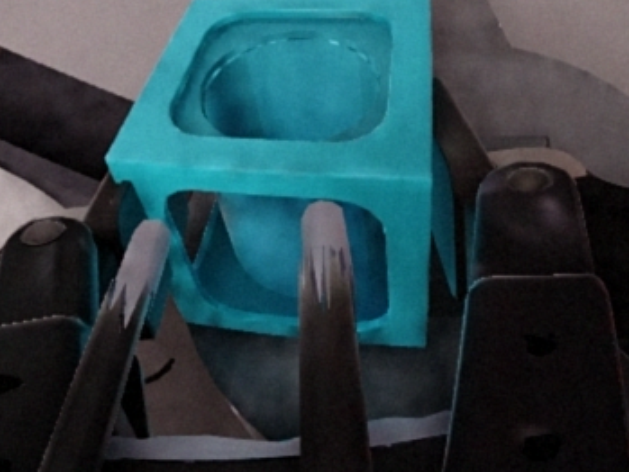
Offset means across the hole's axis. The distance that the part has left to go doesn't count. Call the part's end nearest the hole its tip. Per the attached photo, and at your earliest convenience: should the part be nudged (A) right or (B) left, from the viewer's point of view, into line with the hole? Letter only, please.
A

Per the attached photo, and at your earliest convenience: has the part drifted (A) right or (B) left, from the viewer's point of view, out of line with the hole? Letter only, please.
B

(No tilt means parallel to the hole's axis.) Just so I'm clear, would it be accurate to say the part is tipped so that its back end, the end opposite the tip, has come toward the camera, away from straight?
No

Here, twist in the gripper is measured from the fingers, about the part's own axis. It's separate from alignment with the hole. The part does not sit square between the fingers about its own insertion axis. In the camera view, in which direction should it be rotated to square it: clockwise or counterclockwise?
Counterclockwise

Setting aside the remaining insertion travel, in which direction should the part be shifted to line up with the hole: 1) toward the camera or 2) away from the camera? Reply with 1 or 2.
2

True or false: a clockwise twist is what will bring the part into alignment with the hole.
False

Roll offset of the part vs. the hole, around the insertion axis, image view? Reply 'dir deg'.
cw 3
